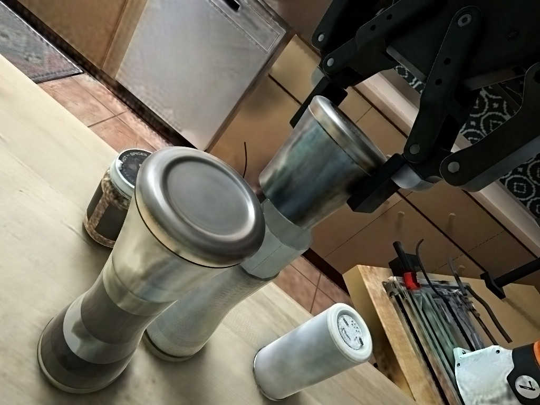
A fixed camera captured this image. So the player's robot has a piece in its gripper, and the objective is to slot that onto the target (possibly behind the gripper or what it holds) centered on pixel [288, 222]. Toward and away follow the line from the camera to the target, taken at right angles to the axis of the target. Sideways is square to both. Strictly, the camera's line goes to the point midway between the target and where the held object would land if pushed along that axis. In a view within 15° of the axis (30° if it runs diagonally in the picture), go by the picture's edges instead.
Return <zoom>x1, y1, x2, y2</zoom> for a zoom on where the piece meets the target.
<zoom>200, 50, 420, 270</zoom>
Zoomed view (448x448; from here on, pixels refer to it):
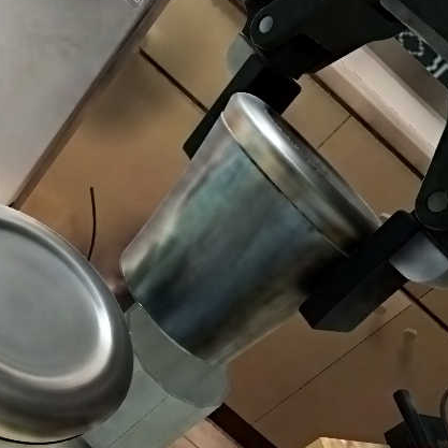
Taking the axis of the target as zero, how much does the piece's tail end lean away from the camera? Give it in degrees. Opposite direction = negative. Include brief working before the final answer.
If it were straight, the piece would be seen about 59° from end-on
It's seen about 70° from end-on
Its tail end leans 70 - 59 = 11° away from the camera, so its leading end points toward the camera
Answer: +11
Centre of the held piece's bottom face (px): (176,306)
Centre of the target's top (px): (179,350)
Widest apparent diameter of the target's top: 134 px
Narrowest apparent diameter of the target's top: 73 px
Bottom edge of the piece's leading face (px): (229,362)
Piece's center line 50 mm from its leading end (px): (294,194)
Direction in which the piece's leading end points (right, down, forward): [-0.66, 0.64, 0.38]
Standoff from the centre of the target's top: 8.2 mm
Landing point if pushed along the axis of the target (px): (160,321)
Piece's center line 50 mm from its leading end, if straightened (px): (288,199)
